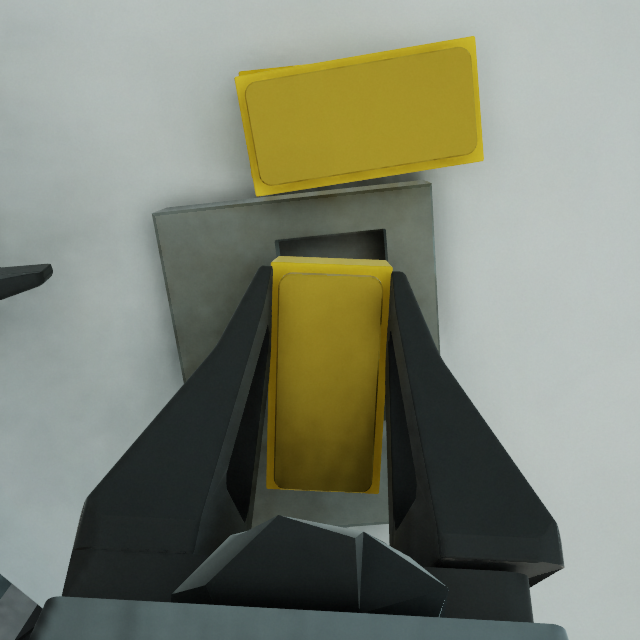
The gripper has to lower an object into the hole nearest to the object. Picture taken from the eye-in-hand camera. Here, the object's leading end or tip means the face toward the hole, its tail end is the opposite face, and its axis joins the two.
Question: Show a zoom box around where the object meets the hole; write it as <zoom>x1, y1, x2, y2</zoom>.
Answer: <zoom>50, 200, 430, 580</zoom>
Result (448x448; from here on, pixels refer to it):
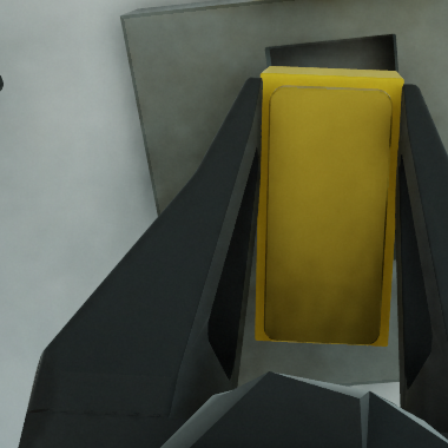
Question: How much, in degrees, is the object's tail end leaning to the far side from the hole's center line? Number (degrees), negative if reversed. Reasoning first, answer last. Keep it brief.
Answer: If it were straight, the object would be seen about 21° from end-on
It's seen about 15° from end-on
Its tail end leans 21 - 15 = 6° to the near side, so its leading end points to the far side
Answer: -6
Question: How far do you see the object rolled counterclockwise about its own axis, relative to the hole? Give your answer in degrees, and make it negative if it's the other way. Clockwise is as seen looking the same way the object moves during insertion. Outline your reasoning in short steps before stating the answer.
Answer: Across its leading end, its midline runs from (265, 190) to (389, 195)
Matched to the hole, that would run from (266, 198) to (389, 187)
So it's rolled about 8° clockwise
Answer: -8
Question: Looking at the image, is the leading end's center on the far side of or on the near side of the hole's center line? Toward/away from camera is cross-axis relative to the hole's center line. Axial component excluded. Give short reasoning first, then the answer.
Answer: Leading end at (327, 193), hole at (341, 157)
Gap along the axis ≈ 25.9 mm
Pushed straight in, it lands at (328, 160)
Its miss has a component of 3.3 px to the far side
Scale that way ≈ 3.26 px/mm
Offset = 3.3 / 3.26 = 1.0 mm
Answer: far side
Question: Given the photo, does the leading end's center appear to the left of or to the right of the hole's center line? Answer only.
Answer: left
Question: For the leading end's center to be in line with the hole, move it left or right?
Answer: right
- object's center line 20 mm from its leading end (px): (326, 216)
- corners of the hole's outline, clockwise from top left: (264, 47), (395, 33), (412, 258), (293, 268)
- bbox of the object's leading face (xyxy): [263, 65, 396, 312]
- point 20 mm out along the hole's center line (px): (342, 181)
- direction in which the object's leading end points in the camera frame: [0.03, -0.19, 0.98]
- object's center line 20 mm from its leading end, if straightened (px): (326, 224)
